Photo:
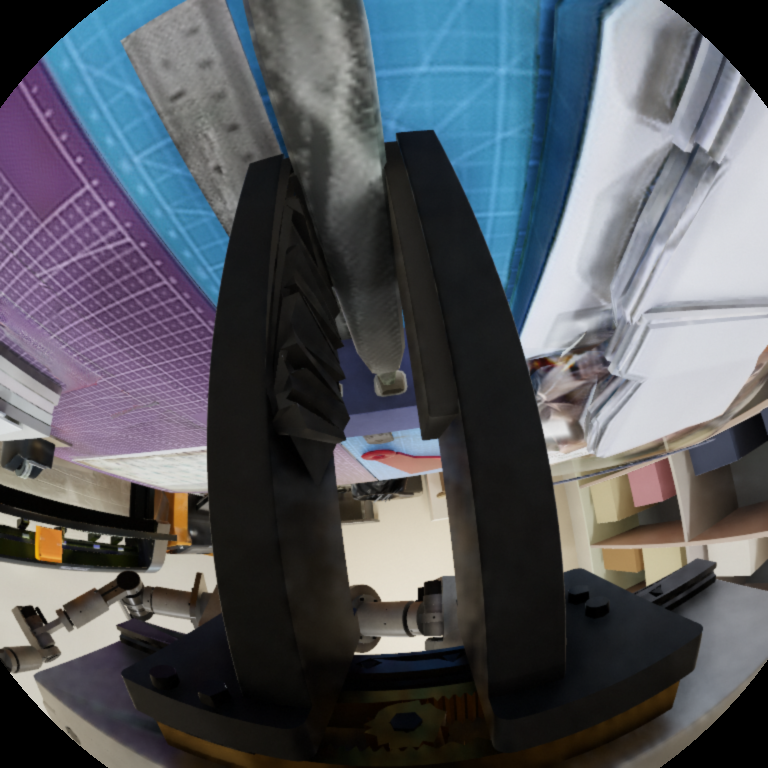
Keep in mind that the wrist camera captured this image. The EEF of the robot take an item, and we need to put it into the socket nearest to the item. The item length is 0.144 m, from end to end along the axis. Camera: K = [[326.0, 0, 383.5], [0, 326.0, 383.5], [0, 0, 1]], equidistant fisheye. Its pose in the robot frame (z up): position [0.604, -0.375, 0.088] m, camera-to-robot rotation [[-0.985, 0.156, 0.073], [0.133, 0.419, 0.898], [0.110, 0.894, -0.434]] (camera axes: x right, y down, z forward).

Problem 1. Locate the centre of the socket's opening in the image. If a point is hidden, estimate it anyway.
[390, 383]
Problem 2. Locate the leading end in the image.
[389, 383]
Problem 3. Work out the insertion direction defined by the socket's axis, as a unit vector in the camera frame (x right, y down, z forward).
[0.13, 0.42, 0.90]
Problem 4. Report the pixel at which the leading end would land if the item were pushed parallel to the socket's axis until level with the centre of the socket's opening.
[393, 400]
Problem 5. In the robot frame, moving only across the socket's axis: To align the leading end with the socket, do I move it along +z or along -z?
-z
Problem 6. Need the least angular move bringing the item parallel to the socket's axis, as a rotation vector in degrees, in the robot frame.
[1, 0, 1]
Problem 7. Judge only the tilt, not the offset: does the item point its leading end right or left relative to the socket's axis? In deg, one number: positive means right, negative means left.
-1
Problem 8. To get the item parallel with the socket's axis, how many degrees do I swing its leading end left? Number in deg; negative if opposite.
-1
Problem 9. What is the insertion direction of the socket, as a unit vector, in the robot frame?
[0.00, 1.00, 0.00]
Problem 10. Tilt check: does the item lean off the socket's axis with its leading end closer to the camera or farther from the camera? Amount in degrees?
farther, 1°
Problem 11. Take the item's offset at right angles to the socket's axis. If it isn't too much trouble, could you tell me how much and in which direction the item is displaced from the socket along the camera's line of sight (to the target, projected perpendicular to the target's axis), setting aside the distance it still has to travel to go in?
8.2 mm toward the camera
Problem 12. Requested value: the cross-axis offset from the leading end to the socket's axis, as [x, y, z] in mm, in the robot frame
[0.6, 0.0, -8.2]
